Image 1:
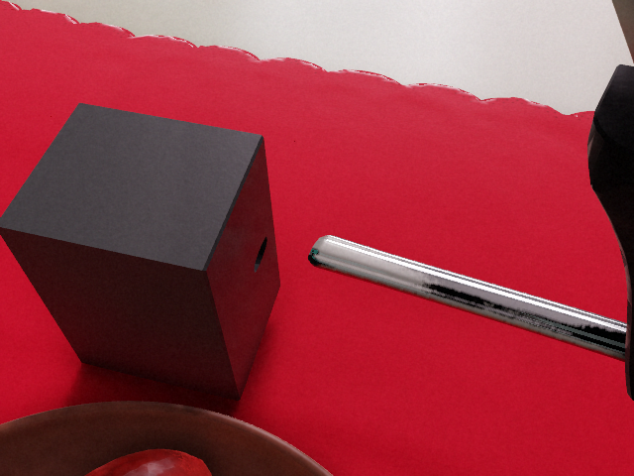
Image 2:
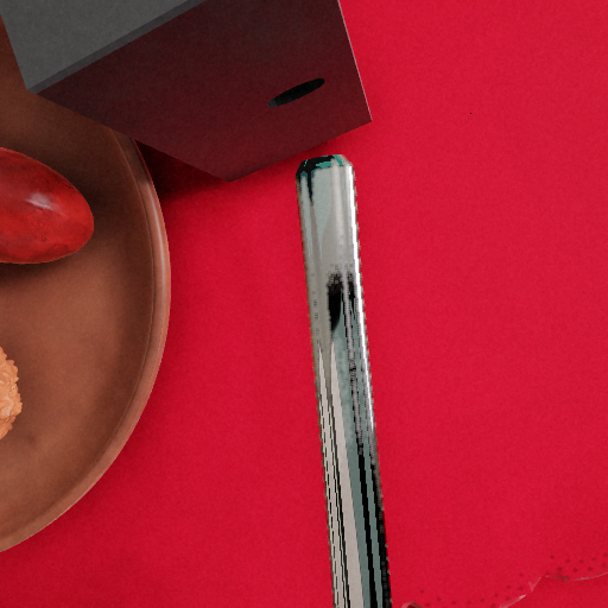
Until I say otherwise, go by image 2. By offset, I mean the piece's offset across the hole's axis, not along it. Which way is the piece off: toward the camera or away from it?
Toward the camera, 6.1 mm.
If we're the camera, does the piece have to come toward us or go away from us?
away from us
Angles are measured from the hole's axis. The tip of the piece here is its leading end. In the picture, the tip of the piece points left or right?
right
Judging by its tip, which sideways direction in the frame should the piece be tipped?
Left
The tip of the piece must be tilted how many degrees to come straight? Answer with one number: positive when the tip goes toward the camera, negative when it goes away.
+8°
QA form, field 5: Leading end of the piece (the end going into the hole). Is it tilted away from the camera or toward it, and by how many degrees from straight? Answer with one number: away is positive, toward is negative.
8°
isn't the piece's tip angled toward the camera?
no
